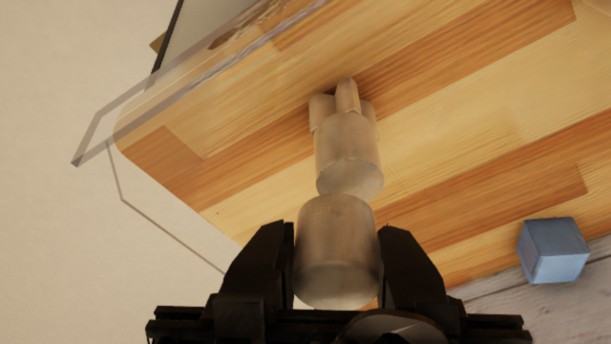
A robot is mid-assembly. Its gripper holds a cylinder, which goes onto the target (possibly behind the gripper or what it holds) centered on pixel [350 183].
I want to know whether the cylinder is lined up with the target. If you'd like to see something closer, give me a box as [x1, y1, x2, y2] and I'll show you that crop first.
[160, 74, 430, 344]
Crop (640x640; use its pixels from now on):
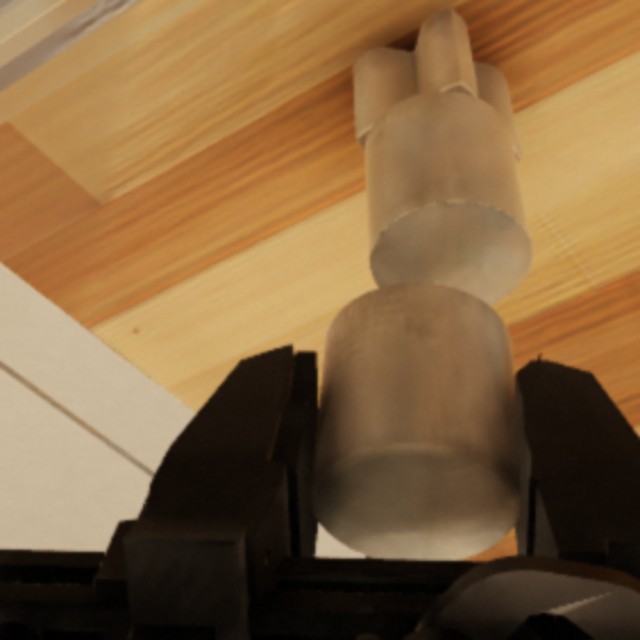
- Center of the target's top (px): (451, 261)
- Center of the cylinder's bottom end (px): (418, 343)
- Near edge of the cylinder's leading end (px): (410, 278)
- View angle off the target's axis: 46 degrees
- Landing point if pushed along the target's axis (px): (409, 233)
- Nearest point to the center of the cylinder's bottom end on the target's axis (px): (464, 370)
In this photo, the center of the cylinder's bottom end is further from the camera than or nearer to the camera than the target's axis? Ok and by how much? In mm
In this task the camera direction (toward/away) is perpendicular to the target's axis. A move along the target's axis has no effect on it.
Nearer, 7.7 mm
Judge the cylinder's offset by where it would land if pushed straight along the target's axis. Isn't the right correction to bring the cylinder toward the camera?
No
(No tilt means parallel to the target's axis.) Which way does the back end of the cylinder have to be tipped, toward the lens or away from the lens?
Away from the lens
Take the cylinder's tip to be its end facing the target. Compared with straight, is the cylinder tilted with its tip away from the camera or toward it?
It's tilted with its tip away from the camera.
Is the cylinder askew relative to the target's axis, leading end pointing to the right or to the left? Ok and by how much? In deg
Right, 4 degrees
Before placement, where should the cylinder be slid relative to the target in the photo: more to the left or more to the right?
It should be slid more to the right.
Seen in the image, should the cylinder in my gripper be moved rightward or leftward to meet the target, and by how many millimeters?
Rightward, 6.7 mm
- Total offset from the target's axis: 10.2 mm
